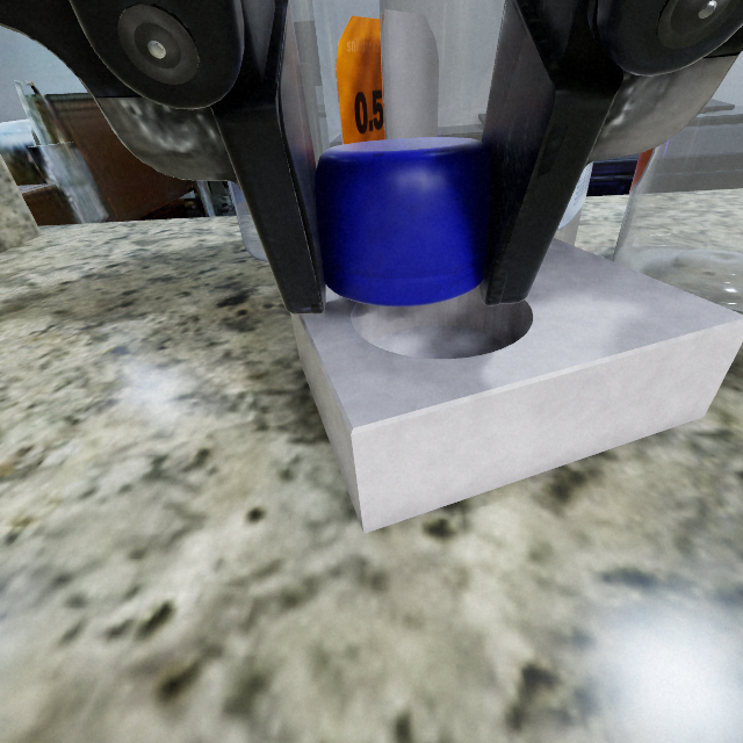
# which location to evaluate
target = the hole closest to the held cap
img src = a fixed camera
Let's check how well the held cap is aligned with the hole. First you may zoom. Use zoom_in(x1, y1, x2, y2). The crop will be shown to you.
zoom_in(130, 10, 560, 440)
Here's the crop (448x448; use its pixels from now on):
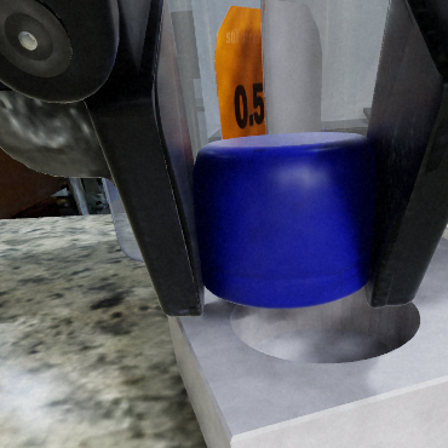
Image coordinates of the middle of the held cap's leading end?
x=285, y=278
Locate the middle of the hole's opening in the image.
x=322, y=312
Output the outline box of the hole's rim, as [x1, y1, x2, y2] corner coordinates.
[230, 276, 420, 363]
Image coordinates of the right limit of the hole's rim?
x=418, y=311
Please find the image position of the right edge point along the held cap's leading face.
x=370, y=277
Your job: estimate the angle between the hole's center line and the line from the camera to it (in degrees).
63
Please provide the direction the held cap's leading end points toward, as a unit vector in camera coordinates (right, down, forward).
[0.05, 0.84, 0.53]
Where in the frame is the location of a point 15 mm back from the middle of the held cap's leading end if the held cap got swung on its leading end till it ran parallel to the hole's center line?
x=283, y=191
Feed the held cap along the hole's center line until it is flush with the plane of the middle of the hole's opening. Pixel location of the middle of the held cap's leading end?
x=286, y=319
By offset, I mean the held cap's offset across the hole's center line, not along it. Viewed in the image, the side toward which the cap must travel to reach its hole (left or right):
Right
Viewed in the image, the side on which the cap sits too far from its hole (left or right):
Left
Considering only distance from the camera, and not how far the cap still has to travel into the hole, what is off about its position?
It is too close to the camera
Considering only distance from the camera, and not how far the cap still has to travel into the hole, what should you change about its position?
Move it farther from the camera
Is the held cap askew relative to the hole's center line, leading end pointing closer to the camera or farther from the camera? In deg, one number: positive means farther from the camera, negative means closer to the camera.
-3
